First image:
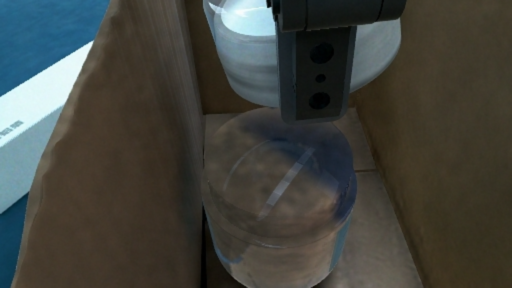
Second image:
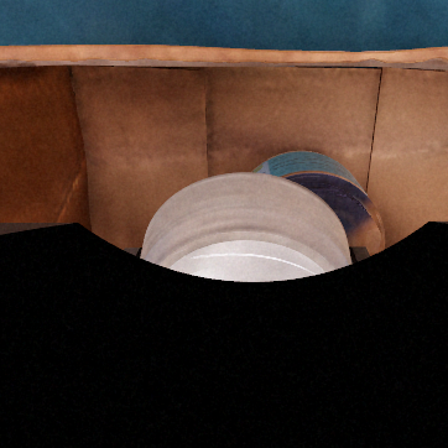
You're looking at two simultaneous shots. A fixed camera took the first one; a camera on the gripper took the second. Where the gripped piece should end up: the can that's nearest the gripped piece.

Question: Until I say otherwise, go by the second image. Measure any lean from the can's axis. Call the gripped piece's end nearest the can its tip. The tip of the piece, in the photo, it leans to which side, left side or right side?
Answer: right
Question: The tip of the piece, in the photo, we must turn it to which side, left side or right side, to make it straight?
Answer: left
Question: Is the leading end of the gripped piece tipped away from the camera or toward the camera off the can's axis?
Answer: Toward
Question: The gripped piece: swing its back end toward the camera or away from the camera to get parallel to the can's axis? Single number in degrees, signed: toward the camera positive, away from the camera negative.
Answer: 14
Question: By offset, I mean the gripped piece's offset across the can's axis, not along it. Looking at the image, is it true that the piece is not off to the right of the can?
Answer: Yes
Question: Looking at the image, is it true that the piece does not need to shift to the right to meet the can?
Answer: No
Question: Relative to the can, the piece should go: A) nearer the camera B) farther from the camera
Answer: B
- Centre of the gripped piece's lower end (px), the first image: (308, 49)
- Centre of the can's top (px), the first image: (277, 153)
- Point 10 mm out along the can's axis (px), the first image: (277, 136)
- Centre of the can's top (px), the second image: (313, 264)
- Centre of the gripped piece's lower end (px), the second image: (247, 262)
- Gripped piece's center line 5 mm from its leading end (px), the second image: (246, 271)
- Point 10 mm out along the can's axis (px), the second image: (316, 274)
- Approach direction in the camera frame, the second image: [-0.06, -0.46, 0.89]
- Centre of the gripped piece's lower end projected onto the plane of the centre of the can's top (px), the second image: (246, 230)
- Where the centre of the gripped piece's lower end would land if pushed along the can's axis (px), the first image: (304, 107)
